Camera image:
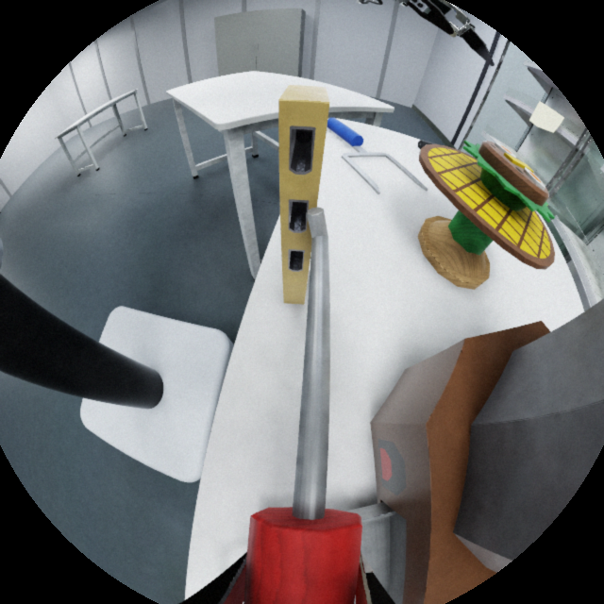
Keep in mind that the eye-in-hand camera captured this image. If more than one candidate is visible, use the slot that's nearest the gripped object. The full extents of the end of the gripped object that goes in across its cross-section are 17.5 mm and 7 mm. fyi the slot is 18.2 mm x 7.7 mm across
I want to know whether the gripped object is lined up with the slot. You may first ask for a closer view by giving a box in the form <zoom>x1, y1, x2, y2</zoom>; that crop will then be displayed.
<zoom>210, 160, 430, 380</zoom>
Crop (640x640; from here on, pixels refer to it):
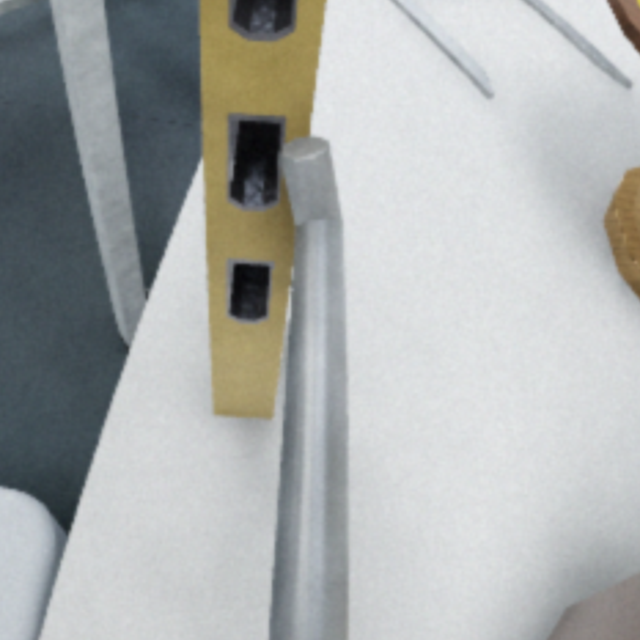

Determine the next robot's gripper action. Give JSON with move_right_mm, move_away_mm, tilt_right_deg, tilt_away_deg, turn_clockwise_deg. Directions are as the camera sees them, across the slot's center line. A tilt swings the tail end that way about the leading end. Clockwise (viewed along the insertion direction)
{"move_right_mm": -9.4, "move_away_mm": 0.8, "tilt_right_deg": 1, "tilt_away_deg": 12, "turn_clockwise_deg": 15}

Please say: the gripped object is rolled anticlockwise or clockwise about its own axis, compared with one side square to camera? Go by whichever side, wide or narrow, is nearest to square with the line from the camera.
Anticlockwise
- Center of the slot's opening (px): [254, 165]
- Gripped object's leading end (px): [314, 185]
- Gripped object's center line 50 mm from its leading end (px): [306, 451]
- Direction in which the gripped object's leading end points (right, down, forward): [0.07, -0.77, 0.64]
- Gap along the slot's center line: 5 mm
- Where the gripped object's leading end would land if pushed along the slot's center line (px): [314, 165]
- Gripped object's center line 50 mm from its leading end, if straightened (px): [311, 498]
